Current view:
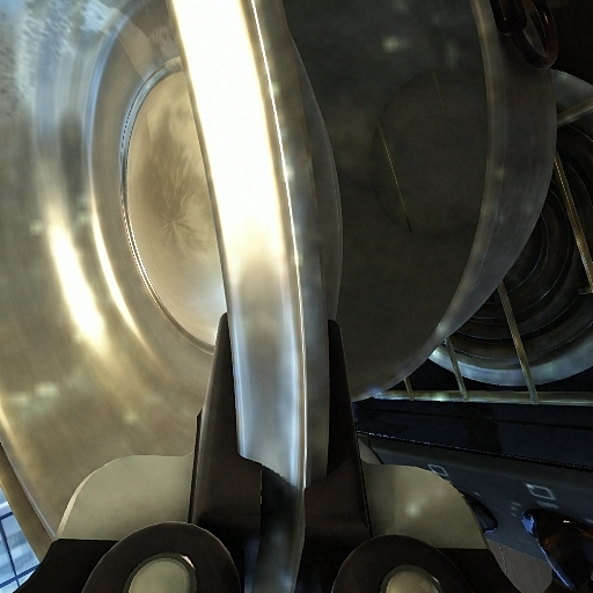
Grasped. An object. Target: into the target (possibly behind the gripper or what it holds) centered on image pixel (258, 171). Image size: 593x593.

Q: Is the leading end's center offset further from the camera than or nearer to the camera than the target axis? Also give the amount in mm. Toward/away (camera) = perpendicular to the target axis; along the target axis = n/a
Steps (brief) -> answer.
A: Leading end at [197, 218], target at [258, 171]
Gap along the axis ≈ 25.1 mm
Pushed straight in, it lands at [251, 211]
Its miss has a component of 12.1 px further from the camera
Scale that way ≈ 1.34 px/mm
Offset = 12.1 / 1.34 = 9.0 mm
=> 9.0 mm further
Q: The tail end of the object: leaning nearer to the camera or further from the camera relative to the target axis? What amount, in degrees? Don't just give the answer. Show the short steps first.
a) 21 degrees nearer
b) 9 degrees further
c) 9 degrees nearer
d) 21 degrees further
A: Leading end at [197, 218]
50 mm back along its center line: [64, 236]
If it were straight, that would be at [57, 236]
The difference has a component of 4.9 px nearer to the camera
At about 0.66 px/mm, that's 4.9 / 0.66 = 7.4 mm
Its tail end leans asin(7.4 / 50) = 9° that way, so its leading end points further from the camera
=> c
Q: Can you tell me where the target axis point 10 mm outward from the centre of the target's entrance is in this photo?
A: [237, 172]
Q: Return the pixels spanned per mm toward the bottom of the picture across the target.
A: 2.6
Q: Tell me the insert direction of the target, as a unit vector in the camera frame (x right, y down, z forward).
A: [0.77, -0.22, 0.59]
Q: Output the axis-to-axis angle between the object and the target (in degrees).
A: 8
